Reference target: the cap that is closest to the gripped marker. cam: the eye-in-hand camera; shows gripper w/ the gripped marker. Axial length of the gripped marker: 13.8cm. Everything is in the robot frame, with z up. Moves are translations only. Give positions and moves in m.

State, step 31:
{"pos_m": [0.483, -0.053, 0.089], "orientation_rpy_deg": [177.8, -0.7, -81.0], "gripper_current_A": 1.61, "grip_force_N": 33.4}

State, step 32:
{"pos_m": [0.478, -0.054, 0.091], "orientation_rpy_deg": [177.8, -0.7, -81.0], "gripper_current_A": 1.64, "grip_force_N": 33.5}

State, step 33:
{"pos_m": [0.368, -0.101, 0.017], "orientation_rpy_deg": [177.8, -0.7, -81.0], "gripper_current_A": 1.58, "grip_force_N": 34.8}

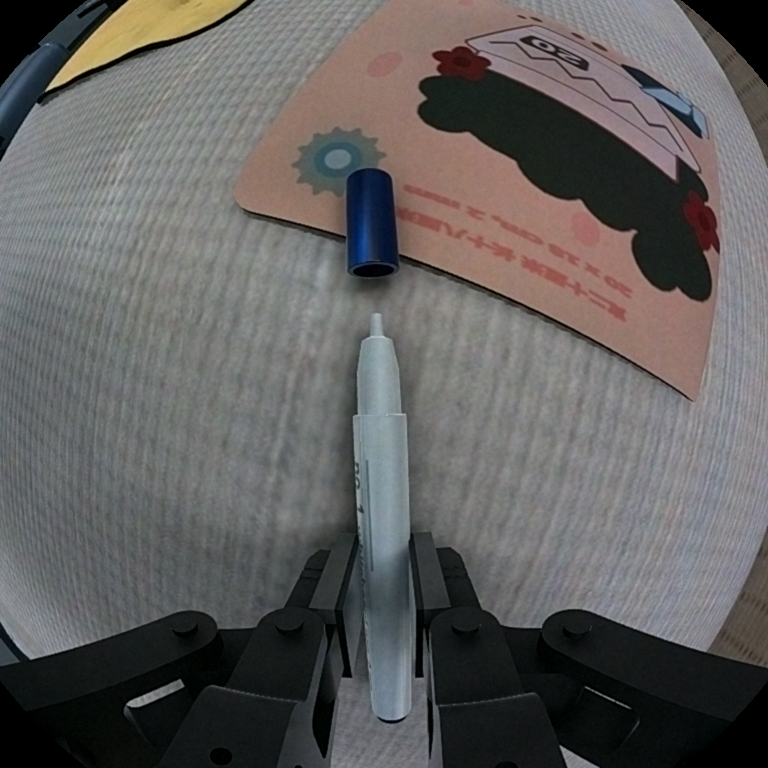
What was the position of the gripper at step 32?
[0.478, -0.054, 0.091]

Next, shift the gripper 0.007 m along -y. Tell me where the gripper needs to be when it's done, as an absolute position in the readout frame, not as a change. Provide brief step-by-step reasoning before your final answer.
Now at [0.368, -0.101, 0.017]
Move by [0.000, -0.007, 0.000]
x: 0.368 + 0.000 = 0.368
y: -0.101 - 0.007 = -0.108
z: 0.017 + 0.000 = 0.017
Answer: [0.368, -0.108, 0.017]

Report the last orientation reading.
[177.8, -0.7, -81.0]
